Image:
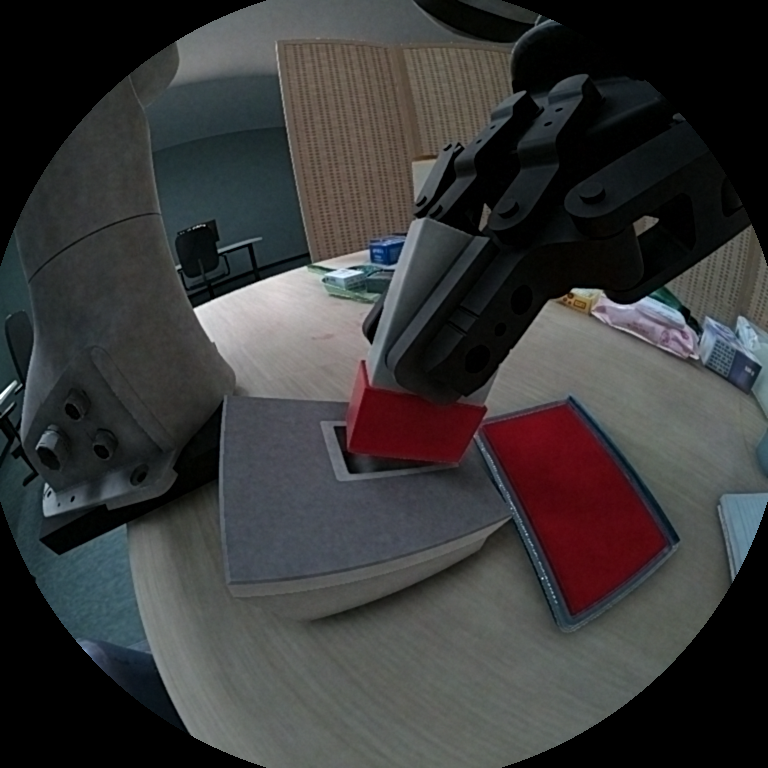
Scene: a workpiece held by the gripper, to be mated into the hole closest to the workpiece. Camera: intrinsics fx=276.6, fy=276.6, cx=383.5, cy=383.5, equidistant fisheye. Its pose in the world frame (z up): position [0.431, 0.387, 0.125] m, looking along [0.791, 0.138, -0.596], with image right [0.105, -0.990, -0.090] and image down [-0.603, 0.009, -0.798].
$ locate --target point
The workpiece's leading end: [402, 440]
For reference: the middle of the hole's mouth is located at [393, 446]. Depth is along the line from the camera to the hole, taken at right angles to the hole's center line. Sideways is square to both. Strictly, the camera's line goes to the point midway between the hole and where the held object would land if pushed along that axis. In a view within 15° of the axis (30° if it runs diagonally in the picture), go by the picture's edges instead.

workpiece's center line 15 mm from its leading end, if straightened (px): [421, 407]
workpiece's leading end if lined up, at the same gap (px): [399, 436]
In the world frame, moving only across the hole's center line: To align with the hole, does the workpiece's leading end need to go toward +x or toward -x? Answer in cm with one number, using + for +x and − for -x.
0.16
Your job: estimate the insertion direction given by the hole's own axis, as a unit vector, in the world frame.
[-0.11, 0.43, -0.90]
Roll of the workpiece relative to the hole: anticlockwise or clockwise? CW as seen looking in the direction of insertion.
clockwise
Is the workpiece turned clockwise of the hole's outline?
Yes.
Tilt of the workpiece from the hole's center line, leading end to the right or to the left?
right
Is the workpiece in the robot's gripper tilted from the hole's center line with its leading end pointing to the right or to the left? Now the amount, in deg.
right, 6.8°
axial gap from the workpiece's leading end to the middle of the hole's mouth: 0.51 cm
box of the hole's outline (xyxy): [332, 425, 449, 474]
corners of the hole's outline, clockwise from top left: [332, 425], [425, 425], [449, 463], [348, 474]
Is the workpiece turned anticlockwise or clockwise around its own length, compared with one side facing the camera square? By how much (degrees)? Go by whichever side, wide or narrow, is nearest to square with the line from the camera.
anticlockwise, 24.9°
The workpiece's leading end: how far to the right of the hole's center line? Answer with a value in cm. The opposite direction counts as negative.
0.16
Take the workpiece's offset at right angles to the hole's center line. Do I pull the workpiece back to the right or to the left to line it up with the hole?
left
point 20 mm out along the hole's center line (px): [418, 403]
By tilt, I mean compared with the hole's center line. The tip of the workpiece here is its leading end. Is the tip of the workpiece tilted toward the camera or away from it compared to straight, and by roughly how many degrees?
Toward the camera, 3.9°
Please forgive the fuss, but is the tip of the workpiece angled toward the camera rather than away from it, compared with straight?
Yes
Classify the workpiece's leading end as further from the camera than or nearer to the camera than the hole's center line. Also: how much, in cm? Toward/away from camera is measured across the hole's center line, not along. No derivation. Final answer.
nearer, 0.12 cm
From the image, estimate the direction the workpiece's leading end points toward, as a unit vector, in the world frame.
[-0.21, 0.34, -0.92]
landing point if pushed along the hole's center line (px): [396, 450]
